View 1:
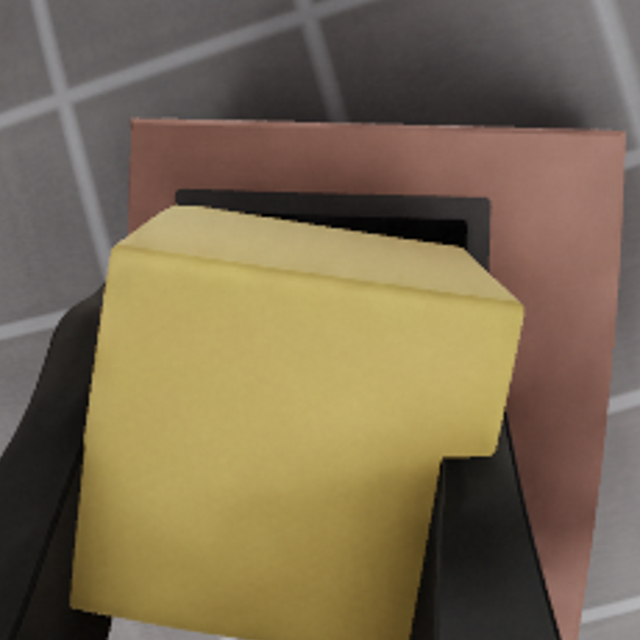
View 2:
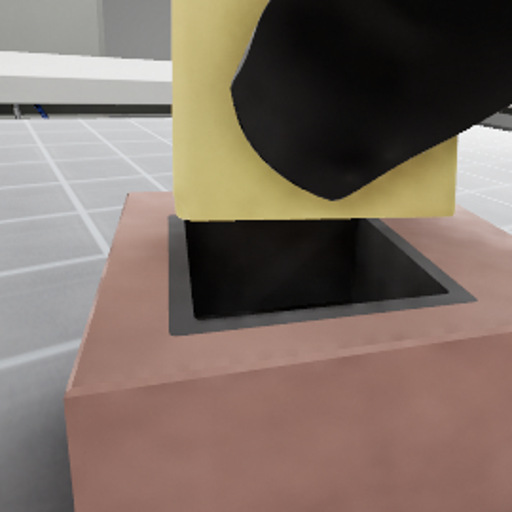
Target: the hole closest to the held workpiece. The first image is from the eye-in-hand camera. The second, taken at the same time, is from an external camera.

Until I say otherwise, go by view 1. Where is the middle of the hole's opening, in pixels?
(322, 352)
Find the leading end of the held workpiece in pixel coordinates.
(294, 366)
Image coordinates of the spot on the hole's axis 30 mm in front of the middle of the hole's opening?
(260, 423)
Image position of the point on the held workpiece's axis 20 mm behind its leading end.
(288, 419)
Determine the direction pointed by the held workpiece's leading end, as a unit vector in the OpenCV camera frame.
[0.05, 0.01, 1.00]
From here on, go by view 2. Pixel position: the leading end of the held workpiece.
(304, 203)
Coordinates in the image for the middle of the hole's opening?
(300, 251)
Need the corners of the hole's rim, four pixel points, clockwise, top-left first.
(184, 219), (361, 212), (451, 293), (190, 321)
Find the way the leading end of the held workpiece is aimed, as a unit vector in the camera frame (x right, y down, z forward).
[-0.01, 1.00, 0.09]
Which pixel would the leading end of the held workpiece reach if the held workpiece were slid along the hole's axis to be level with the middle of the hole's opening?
(301, 255)
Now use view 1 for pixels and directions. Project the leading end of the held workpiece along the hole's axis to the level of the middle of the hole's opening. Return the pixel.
(310, 348)
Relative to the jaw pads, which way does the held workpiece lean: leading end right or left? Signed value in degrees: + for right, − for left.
0.3
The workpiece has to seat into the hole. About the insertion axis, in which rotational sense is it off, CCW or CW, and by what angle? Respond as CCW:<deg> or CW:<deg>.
CW:8.2
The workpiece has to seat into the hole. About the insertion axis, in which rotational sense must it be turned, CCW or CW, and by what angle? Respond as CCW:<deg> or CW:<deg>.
CCW:8.2
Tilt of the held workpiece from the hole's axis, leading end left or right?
left
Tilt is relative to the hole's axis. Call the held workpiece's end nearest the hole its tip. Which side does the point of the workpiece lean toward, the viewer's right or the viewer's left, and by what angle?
The viewer's left, 11.6°
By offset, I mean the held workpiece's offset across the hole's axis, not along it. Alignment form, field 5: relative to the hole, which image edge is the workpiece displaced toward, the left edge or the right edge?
Left edge
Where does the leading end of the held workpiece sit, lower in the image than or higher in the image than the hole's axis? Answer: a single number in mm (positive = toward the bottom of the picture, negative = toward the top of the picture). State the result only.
-0.4
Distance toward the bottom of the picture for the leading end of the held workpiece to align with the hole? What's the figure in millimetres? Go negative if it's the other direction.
0.4
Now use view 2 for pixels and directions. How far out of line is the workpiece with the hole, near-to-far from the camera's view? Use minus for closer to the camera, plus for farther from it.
-1.6 mm
